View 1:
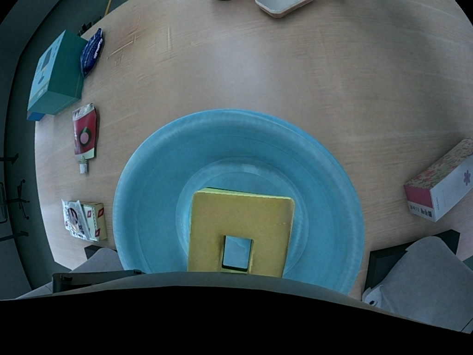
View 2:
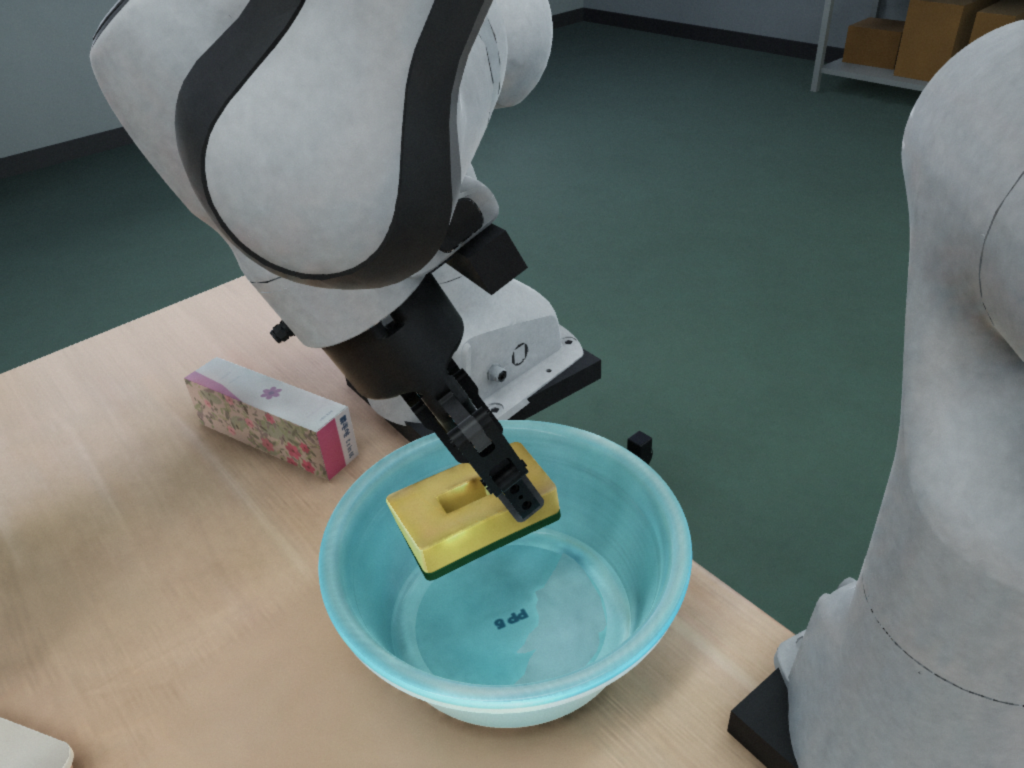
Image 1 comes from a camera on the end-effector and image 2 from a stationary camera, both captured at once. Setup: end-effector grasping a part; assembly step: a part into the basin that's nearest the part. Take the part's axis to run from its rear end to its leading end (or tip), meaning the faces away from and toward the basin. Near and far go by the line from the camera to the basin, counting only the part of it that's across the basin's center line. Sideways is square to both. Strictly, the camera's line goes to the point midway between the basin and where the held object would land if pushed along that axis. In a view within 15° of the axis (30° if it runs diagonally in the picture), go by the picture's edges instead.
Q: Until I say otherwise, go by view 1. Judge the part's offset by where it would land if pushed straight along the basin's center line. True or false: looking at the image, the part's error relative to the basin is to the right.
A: True

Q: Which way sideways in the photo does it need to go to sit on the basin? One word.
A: left

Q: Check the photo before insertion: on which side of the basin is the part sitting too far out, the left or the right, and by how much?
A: The right, 12.0 mm

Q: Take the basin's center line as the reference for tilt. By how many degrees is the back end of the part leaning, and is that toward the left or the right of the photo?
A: 5°, toward the right.

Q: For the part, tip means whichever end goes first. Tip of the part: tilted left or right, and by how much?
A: Left by 5°

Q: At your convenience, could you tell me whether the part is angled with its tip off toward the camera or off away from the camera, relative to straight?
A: Away

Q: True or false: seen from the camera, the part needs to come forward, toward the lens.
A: False

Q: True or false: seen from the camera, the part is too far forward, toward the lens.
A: True

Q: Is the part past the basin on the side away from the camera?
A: No
